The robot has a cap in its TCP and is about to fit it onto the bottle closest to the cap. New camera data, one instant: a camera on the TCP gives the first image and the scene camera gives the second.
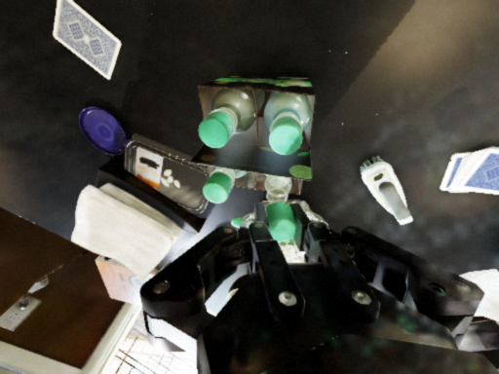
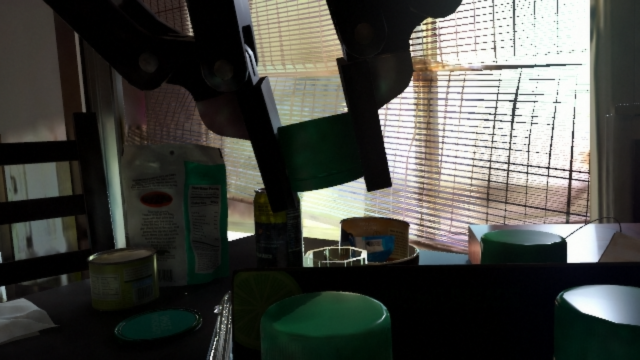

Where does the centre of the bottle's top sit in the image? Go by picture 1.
(277, 196)

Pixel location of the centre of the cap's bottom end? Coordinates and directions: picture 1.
(277, 213)

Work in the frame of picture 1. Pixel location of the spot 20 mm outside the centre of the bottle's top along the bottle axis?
(275, 210)

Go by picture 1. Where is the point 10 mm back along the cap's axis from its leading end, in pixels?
(279, 222)

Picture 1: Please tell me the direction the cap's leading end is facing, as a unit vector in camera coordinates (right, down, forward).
[0.00, -0.52, 0.85]

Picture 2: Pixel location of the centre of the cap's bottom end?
(326, 182)

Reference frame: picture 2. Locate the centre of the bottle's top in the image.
(335, 254)

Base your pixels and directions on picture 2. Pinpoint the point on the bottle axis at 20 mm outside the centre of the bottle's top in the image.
(333, 190)

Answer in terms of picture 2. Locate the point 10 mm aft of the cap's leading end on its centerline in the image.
(319, 151)

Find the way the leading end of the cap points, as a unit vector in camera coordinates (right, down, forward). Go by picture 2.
[0.21, 0.97, 0.13]

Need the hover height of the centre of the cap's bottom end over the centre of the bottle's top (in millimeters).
22 mm

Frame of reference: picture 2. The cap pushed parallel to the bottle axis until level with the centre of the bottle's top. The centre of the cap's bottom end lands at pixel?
(329, 253)

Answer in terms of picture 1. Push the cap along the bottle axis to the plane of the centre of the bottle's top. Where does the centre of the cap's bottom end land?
(278, 197)

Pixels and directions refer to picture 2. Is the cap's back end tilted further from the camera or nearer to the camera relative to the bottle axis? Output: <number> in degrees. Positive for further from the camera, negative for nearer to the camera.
-3

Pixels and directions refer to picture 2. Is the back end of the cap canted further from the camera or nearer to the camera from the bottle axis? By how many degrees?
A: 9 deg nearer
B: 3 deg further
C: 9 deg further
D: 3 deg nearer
D

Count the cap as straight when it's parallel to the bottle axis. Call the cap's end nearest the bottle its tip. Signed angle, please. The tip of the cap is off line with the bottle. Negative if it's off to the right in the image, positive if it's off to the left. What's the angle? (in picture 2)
-10°

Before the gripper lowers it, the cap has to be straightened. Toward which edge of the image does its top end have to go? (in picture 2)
Right

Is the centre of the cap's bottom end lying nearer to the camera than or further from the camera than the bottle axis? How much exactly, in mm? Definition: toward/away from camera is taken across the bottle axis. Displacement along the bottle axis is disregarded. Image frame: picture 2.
Further, 1 mm
